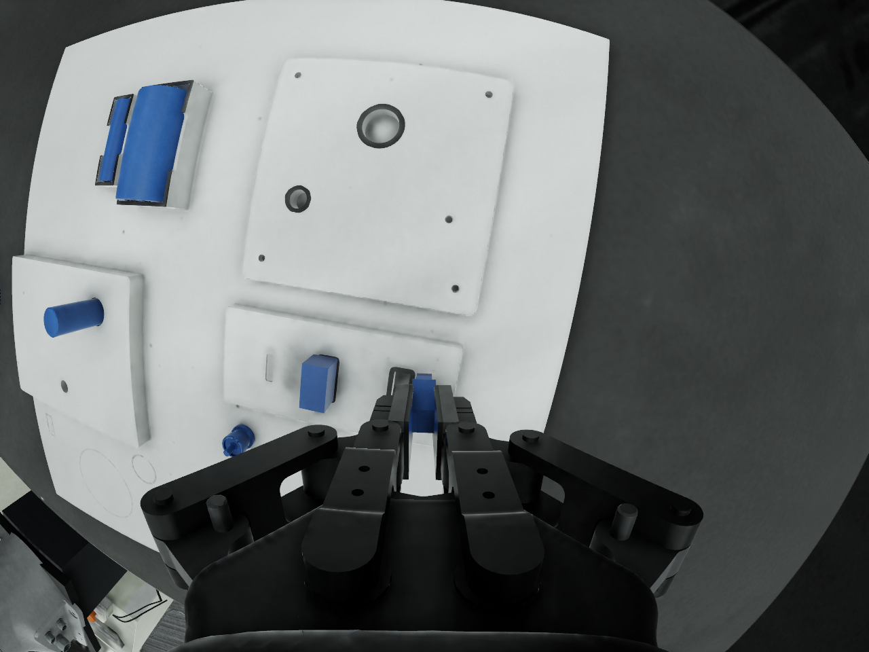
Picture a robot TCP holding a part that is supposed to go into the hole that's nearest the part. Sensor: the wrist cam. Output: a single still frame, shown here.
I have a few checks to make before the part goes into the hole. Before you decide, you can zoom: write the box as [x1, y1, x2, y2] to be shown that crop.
[360, 340, 470, 450]
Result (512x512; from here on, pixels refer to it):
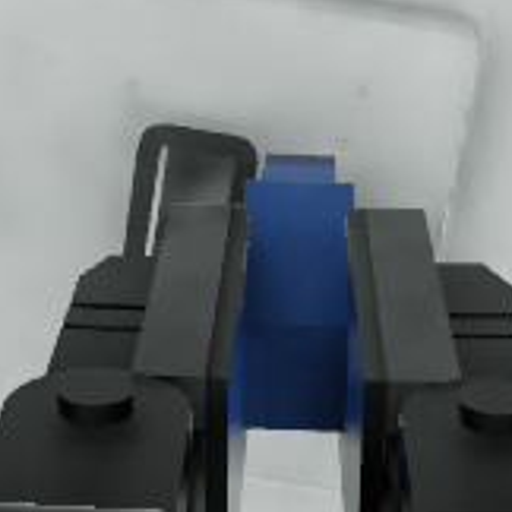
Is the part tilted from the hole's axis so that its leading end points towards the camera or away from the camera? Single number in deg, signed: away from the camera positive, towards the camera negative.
-3.9
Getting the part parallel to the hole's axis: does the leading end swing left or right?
Right
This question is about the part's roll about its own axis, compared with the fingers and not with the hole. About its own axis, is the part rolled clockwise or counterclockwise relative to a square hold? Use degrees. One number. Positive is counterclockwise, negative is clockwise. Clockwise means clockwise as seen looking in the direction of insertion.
-1.0
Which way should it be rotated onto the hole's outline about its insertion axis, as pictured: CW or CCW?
CW
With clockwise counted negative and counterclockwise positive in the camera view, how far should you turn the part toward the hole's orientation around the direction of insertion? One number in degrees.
-7.0°
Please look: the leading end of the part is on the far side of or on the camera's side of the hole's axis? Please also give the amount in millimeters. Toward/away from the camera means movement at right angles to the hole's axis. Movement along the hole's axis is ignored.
Camera's side, 6 mm
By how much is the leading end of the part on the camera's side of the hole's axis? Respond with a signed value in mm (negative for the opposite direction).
6
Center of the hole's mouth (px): (184, 242)
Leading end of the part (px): (296, 242)
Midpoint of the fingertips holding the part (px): (295, 343)
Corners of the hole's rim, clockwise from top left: (160, 144), (236, 158), (207, 337), (133, 324)
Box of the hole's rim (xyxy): [133, 144, 236, 337]
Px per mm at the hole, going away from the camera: 9.4
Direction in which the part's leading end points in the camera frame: [-0.02, -0.26, 0.97]
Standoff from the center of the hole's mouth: 10 mm
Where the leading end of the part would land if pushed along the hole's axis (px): (300, 208)
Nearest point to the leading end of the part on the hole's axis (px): (174, 278)
